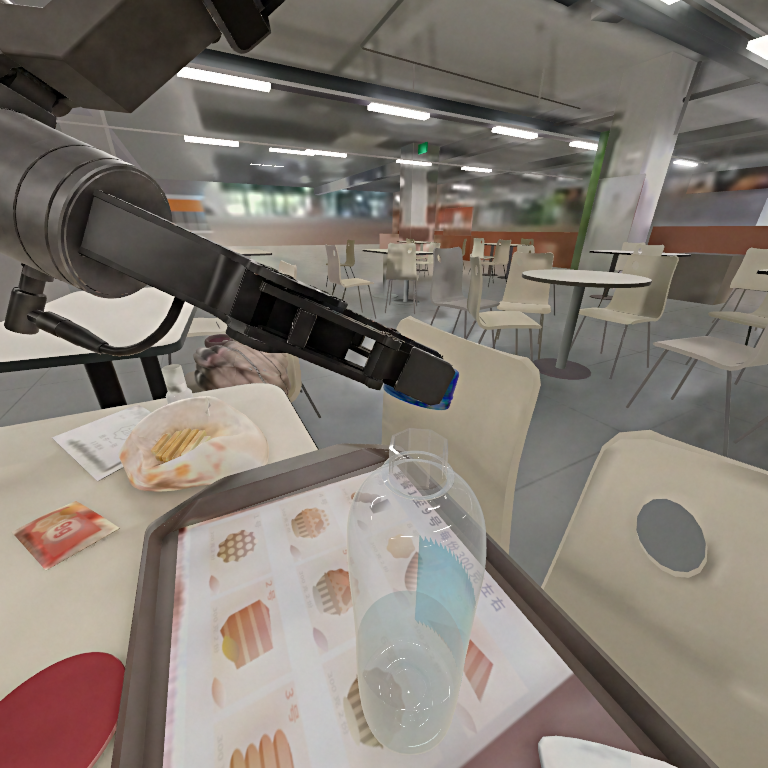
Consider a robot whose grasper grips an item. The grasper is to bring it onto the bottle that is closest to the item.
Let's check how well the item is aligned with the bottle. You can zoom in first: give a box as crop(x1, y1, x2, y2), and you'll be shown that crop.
crop(350, 360, 500, 510)
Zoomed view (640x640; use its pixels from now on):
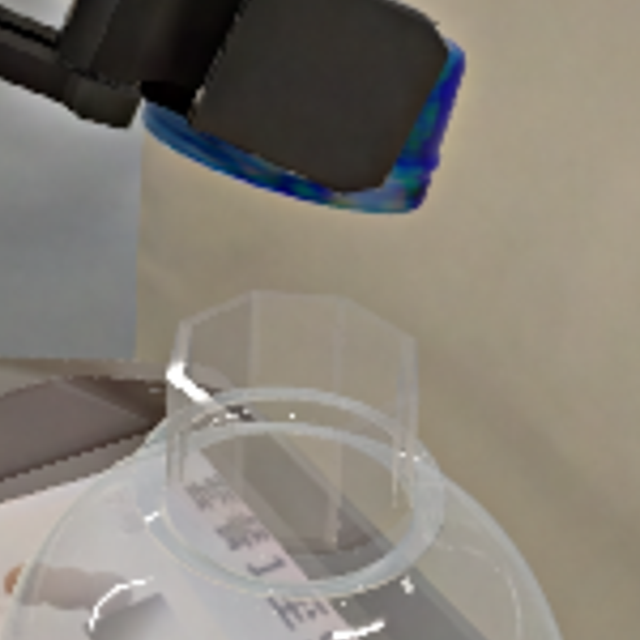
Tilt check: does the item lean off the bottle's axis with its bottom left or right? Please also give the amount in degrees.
left, 14°
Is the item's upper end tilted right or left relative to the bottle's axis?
right
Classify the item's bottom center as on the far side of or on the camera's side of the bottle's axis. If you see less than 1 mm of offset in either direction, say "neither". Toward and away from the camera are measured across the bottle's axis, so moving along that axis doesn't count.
far side
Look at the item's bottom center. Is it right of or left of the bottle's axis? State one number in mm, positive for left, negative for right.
+2
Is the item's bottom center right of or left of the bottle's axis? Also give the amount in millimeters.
left, 2 mm
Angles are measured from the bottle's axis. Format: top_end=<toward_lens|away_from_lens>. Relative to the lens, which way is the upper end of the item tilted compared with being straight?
top_end=away_from_lens
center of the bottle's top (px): x=294, y=358
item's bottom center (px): x=280, y=159
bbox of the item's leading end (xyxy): [140, 109, 422, 216]
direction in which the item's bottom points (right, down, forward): [-0.27, 0.94, 0.20]
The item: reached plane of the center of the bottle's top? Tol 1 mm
no
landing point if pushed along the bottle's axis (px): x=276, y=270
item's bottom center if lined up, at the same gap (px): x=300, y=238
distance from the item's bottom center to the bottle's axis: 17 mm
